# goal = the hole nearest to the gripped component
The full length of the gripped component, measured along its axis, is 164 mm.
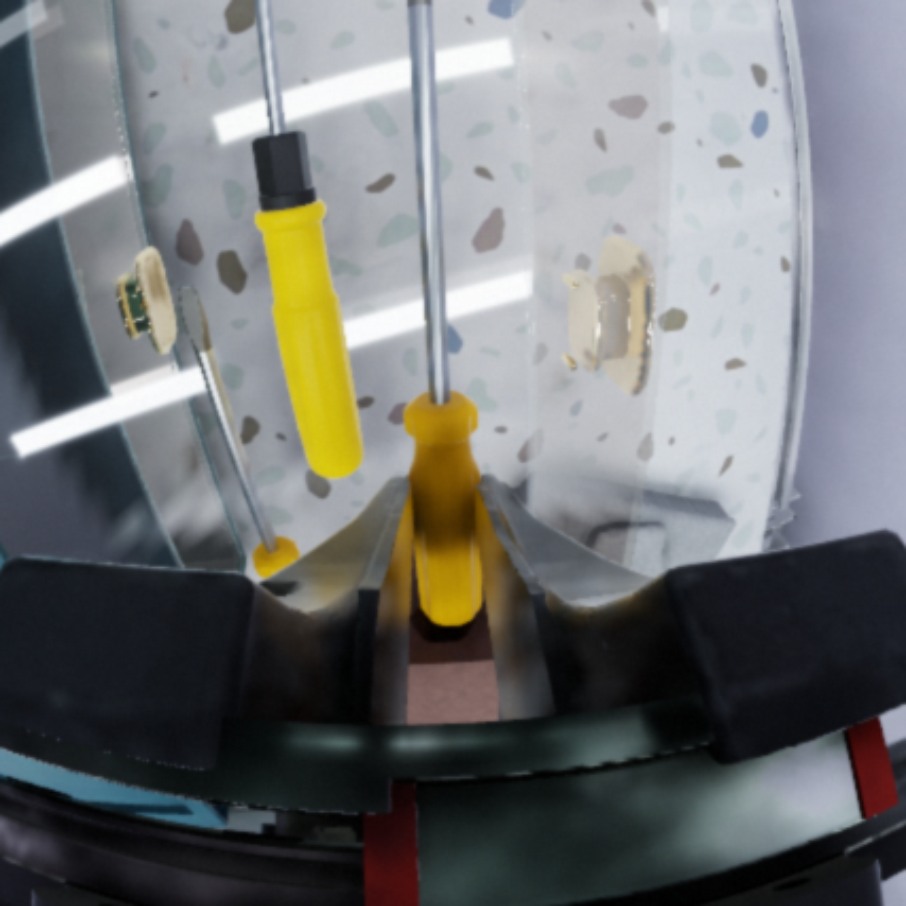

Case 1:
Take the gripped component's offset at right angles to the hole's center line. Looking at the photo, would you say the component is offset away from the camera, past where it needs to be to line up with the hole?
Yes

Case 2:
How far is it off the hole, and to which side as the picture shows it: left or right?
2.6 mm to the right

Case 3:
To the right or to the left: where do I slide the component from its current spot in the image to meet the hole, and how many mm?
To the left, 2.6 mm

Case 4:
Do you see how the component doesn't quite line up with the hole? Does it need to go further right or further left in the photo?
It needs to go further left.

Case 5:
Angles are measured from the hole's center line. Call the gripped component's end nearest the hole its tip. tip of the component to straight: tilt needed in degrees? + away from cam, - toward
+3°
